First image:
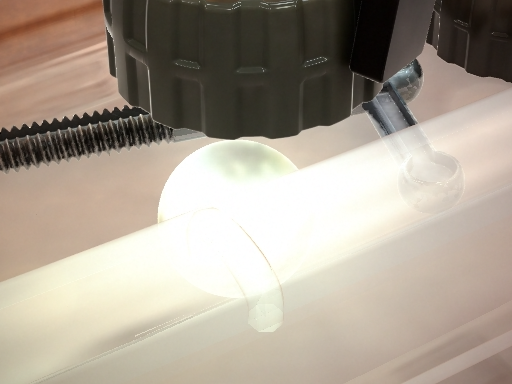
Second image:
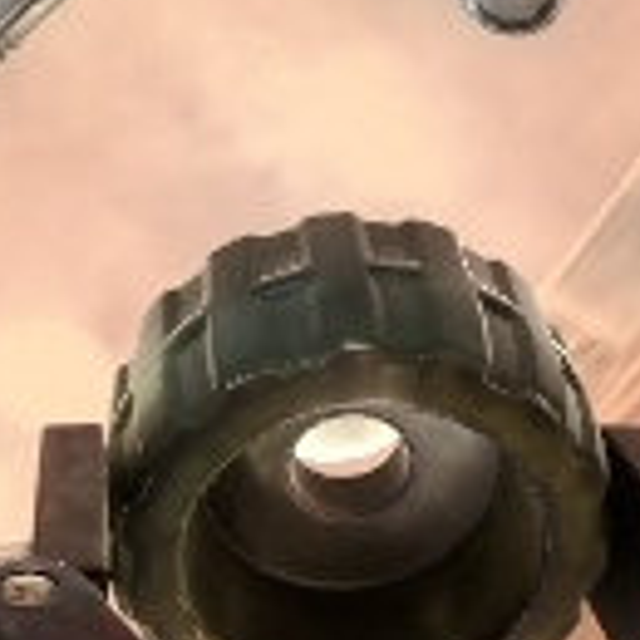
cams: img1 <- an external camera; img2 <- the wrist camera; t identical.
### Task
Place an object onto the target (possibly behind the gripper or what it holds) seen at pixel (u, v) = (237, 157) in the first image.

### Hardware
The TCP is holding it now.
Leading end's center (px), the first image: (249, 61)
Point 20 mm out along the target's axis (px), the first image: (236, 83)
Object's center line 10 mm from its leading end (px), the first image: (249, 21)
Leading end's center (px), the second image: (344, 424)
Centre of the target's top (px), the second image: (340, 405)
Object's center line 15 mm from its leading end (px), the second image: (353, 491)
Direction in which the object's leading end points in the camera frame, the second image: [0.10, -0.52, 0.85]
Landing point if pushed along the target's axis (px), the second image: (328, 348)
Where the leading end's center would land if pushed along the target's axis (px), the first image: (249, 132)
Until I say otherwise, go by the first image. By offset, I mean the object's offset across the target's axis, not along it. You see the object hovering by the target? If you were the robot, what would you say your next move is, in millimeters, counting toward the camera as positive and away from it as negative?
+9.3 mm
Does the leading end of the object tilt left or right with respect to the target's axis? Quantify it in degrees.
1 degree right
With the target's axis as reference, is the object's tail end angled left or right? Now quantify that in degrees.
1 degree left
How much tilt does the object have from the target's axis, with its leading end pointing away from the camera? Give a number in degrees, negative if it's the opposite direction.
-2
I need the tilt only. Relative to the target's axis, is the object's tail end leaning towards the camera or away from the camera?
Away
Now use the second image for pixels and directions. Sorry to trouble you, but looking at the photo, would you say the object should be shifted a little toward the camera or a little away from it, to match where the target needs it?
away
